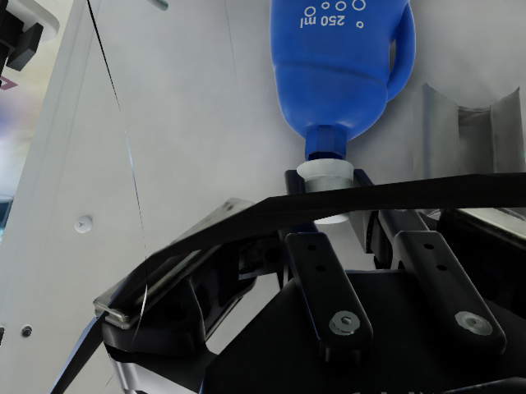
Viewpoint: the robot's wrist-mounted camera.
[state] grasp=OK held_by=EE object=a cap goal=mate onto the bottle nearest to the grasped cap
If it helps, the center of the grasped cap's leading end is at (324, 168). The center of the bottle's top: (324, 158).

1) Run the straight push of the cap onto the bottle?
No. Swing the cap's rear end 6.1° left, pivoting on its leading end. Shift the cap 6.5 mm away from the camera. Then push it straight on.
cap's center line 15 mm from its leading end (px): (326, 200)
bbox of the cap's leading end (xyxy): [296, 157, 353, 177]
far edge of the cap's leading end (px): (324, 177)
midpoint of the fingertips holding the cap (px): (322, 186)
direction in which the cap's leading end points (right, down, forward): [-0.01, -0.96, 0.27]
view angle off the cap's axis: 70.0°
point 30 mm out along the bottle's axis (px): (321, 220)
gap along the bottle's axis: 7.4 mm
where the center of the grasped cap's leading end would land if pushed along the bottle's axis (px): (325, 152)
